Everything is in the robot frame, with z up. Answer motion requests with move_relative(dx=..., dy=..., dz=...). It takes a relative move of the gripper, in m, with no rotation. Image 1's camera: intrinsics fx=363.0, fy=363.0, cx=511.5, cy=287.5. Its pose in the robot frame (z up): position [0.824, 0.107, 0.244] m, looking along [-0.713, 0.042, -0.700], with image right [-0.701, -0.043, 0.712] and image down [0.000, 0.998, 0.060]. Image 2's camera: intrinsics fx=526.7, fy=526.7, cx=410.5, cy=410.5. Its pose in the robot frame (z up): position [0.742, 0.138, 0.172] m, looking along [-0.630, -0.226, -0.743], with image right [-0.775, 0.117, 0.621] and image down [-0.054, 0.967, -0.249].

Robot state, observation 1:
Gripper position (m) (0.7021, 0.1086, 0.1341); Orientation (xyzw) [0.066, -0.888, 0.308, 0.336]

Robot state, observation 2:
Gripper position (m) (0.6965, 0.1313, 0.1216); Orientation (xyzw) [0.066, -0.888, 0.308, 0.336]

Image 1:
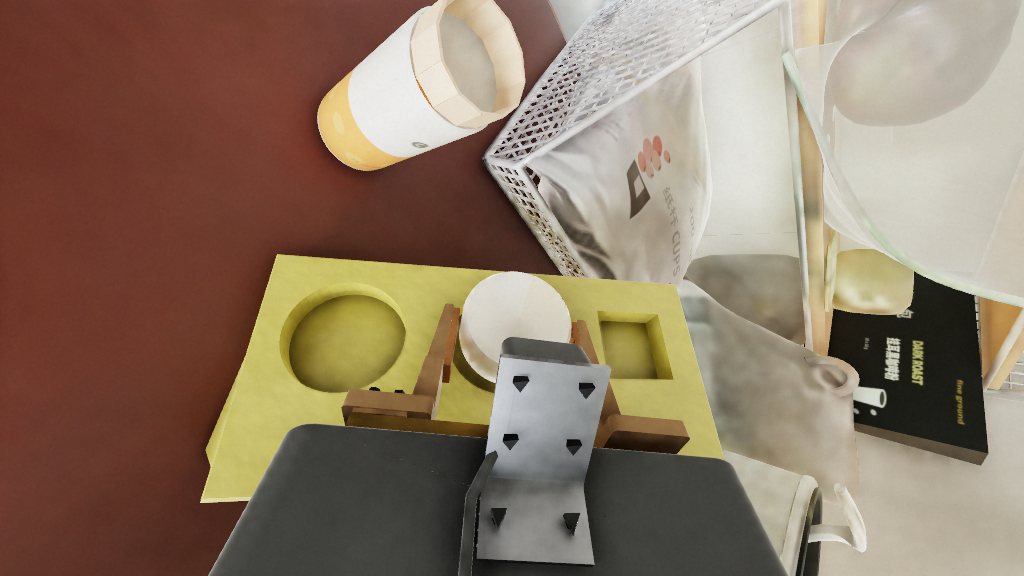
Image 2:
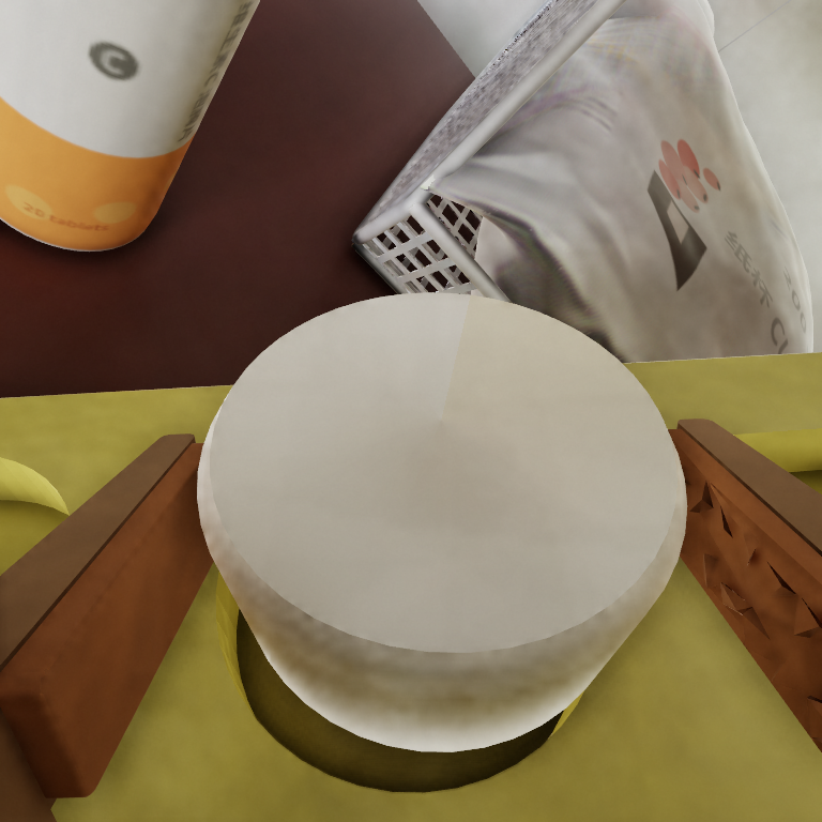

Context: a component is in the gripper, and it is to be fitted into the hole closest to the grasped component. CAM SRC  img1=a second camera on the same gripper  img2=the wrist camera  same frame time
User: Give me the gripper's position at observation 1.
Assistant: (0.7021, 0.1086, 0.1341)

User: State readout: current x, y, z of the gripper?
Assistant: (0.6965, 0.1313, 0.1216)

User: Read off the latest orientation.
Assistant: [0.066, -0.888, 0.308, 0.336]

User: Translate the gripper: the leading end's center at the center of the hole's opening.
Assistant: move_relative(dx=-0.0020, dy=0.0038, dz=-0.0080)
